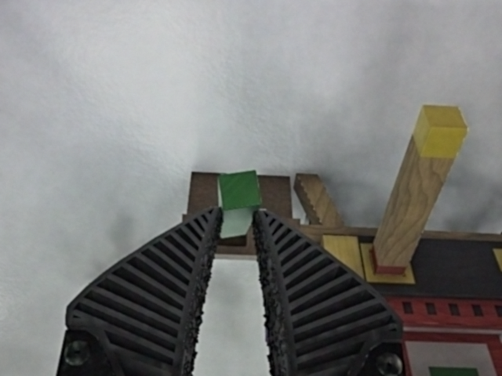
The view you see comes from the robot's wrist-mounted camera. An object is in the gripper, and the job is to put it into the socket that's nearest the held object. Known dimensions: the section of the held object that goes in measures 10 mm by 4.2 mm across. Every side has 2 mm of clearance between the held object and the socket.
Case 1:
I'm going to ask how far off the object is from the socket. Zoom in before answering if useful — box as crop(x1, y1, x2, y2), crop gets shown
crop(160, 190, 260, 290)
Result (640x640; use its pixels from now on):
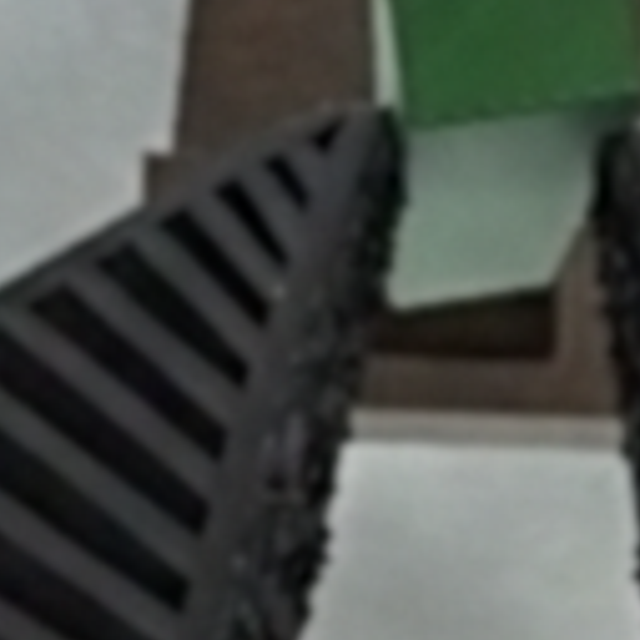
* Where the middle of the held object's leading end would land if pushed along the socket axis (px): (458, 334)
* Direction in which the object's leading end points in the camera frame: [-0.05, 0.22, 0.97]
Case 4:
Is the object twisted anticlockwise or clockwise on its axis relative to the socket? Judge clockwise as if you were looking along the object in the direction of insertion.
Anticlockwise
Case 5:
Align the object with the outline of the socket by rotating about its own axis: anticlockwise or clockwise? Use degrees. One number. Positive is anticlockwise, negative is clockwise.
-11
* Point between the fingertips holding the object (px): (505, 68)
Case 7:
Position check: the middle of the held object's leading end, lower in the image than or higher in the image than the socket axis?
Lower
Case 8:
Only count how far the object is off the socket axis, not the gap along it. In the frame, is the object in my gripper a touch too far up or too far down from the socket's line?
down
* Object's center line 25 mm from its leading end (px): (479, 205)
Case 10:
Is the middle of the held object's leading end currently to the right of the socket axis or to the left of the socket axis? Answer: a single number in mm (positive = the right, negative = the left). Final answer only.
-0.1
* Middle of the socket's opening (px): (460, 302)
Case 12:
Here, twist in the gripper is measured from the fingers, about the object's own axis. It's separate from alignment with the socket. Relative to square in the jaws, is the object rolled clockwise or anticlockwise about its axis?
Anticlockwise
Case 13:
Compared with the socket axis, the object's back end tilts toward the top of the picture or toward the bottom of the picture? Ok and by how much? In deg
0°
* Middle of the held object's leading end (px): (469, 271)
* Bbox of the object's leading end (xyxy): [386, 235, 551, 308]
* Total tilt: 0°
